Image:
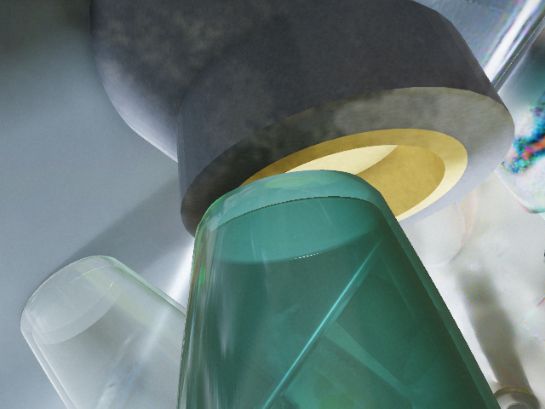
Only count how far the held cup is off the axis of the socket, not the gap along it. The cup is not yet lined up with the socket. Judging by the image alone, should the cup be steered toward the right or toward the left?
Toward the right
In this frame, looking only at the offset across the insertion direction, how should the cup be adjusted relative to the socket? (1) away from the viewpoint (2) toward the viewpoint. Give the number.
1
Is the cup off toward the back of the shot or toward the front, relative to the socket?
Toward the front
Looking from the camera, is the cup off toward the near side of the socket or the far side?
Near side
